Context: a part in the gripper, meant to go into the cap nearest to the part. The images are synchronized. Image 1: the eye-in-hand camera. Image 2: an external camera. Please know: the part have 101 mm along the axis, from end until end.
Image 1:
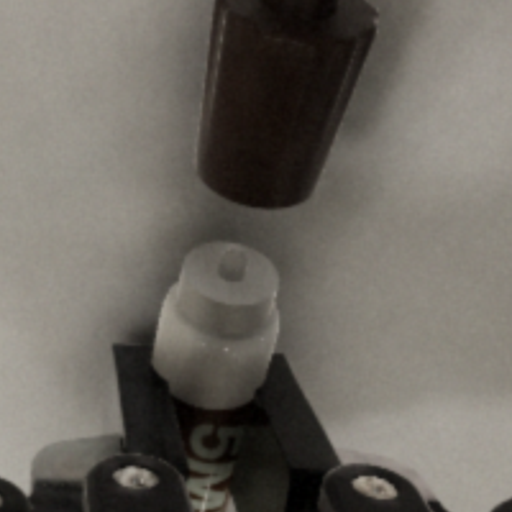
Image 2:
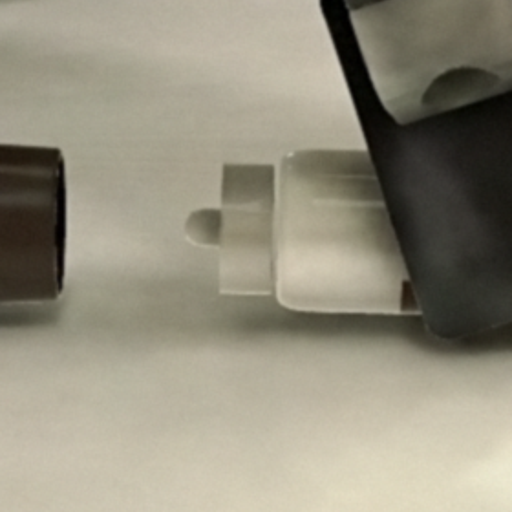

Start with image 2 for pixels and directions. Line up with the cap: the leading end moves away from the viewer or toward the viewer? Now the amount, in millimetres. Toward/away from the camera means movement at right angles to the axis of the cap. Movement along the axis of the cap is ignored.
0.0 mm
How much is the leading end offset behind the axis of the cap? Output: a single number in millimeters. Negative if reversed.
0.0
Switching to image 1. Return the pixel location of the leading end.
(236, 250)
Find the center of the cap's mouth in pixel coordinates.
(255, 173)
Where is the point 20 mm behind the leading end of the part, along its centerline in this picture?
(210, 355)
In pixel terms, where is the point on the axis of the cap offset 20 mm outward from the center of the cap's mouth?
(226, 291)
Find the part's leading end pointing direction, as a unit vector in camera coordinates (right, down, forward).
[0.09, -0.75, -0.65]
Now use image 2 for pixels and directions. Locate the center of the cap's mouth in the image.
(60, 225)
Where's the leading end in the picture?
(183, 227)
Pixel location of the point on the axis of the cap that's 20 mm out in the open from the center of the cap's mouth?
(254, 227)
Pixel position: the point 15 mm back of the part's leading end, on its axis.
(329, 230)
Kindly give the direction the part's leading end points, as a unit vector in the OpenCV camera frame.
[-1.00, -0.02, -0.03]
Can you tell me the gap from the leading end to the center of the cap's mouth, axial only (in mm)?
12.7
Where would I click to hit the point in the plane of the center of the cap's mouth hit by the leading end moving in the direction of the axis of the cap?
(60, 225)
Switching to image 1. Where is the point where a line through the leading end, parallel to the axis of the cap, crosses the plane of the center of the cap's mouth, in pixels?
(255, 172)
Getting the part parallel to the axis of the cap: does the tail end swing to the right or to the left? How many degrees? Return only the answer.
0°
